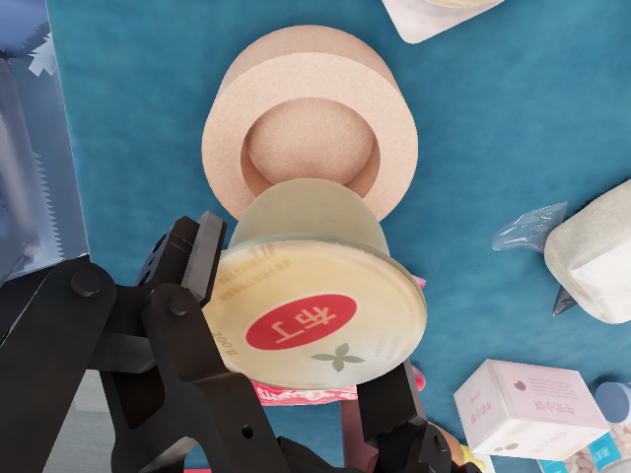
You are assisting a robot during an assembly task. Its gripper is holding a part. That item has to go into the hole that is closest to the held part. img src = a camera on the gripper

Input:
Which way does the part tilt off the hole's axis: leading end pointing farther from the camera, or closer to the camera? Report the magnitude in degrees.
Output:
0.0°
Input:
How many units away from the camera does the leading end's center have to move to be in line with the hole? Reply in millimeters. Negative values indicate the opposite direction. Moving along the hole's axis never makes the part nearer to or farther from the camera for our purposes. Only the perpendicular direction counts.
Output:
-12.3
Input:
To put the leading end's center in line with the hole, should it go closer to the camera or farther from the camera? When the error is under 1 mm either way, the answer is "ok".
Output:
Closer
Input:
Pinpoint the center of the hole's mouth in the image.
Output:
(310, 165)
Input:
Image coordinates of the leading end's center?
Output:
(310, 231)
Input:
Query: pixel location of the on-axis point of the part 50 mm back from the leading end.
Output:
(305, 329)
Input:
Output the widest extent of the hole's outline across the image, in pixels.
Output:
140 px
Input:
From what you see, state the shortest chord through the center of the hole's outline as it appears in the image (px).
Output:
122 px
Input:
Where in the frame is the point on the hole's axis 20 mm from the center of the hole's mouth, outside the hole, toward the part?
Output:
(311, 189)
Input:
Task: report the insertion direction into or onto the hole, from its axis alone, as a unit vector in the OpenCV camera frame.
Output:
[-0.03, -0.65, 0.76]
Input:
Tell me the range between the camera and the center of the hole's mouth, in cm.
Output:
19.0 cm
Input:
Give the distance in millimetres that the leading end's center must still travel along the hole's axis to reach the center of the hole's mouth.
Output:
32.1 mm
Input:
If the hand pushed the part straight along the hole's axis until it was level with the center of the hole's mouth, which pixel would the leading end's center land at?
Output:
(308, 187)
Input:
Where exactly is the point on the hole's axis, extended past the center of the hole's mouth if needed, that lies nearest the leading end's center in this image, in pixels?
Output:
(312, 207)
